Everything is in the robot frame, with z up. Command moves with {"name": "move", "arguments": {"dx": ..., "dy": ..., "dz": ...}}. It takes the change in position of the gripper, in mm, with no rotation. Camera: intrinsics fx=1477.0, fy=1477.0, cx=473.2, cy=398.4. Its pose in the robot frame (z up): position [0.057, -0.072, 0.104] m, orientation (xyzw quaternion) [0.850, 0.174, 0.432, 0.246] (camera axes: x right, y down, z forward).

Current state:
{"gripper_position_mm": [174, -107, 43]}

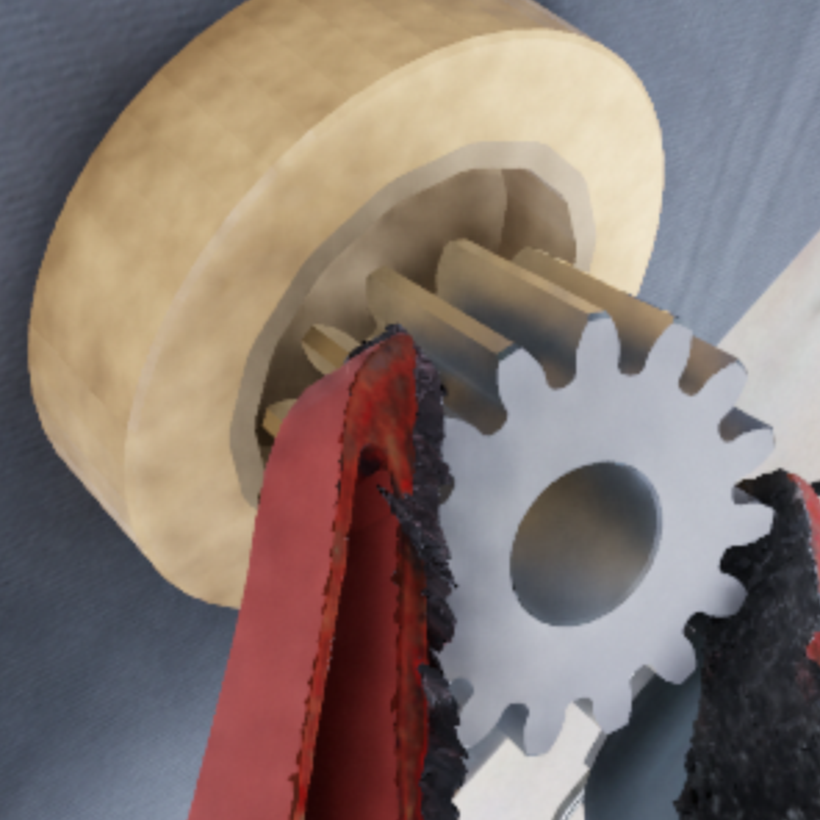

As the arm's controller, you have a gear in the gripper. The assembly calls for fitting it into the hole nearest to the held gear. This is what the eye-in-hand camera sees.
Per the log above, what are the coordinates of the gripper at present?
[174, -107, 43]
